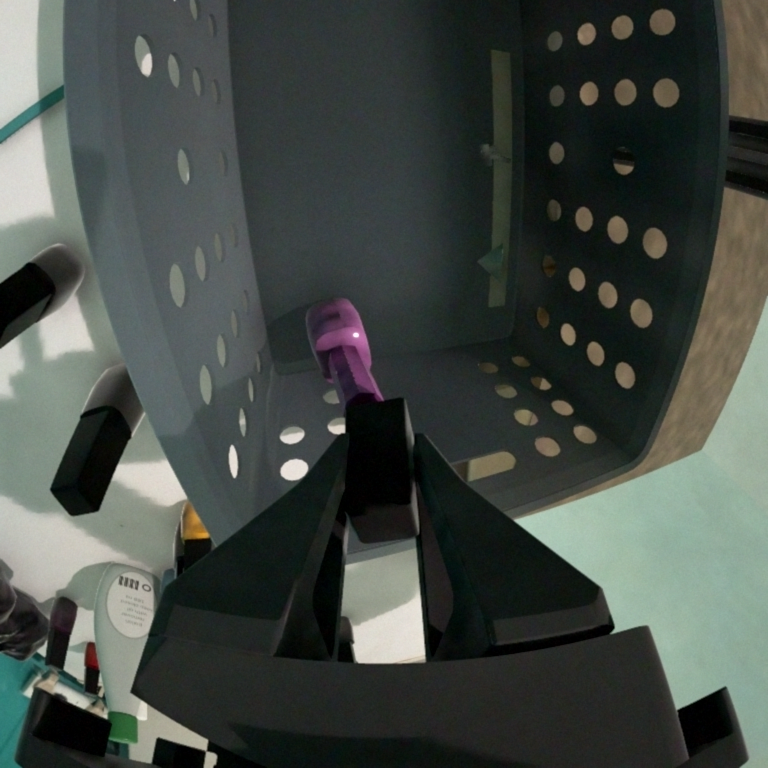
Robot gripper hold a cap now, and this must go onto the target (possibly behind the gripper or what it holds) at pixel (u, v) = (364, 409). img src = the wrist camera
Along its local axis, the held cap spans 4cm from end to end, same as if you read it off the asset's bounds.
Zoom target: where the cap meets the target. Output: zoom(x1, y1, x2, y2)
zoom(290, 340, 490, 540)
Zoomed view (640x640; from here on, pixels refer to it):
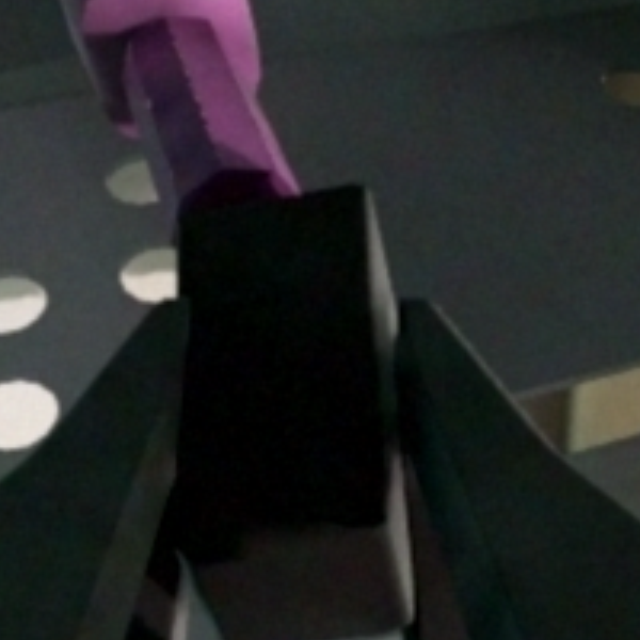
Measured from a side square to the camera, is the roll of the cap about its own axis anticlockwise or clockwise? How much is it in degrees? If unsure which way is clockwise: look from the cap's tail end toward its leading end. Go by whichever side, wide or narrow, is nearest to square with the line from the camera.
11° anticlockwise
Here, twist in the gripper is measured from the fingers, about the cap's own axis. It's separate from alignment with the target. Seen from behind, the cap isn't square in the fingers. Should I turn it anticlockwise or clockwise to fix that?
clockwise
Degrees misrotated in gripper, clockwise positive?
-12°
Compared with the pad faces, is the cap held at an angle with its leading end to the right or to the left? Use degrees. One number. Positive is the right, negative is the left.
-1
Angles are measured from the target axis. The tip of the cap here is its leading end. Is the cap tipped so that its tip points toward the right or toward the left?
Its tip points toward the right.
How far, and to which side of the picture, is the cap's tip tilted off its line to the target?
14° to the right
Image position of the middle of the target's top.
(238, 223)
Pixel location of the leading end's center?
(289, 273)
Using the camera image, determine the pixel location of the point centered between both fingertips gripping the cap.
(294, 347)
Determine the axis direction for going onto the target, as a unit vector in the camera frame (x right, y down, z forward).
[-0.26, -0.51, 0.82]
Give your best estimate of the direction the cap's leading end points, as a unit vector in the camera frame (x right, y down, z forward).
[-0.02, -0.56, 0.83]
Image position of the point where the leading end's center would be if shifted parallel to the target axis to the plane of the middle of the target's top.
(266, 217)
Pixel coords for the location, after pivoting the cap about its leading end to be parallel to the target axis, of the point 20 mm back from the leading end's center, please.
(345, 405)
